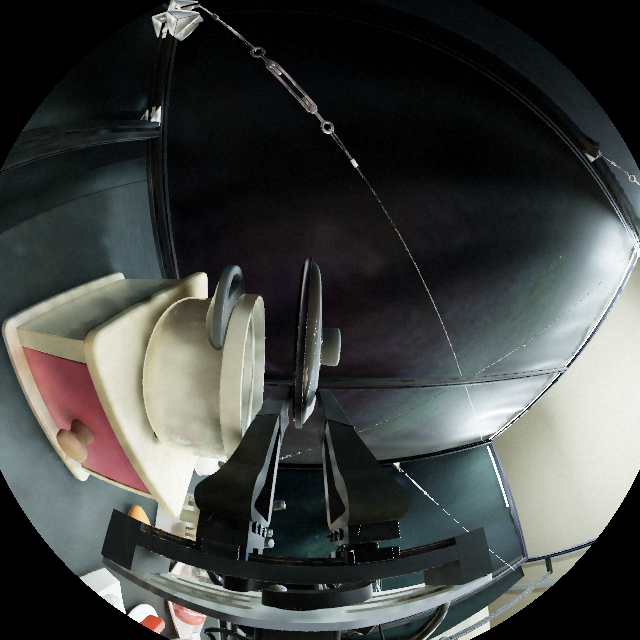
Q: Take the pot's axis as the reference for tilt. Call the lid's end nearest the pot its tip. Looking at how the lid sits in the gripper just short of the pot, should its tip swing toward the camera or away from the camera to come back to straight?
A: Its tip should swing 5° toward the camera.

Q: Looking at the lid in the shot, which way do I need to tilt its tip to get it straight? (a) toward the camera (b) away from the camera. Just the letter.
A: a

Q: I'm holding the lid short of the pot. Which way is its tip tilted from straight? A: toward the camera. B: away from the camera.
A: B

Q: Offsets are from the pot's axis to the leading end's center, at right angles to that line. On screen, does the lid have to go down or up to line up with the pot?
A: Down

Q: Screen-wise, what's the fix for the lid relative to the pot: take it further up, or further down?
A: Take it further down on the screen.
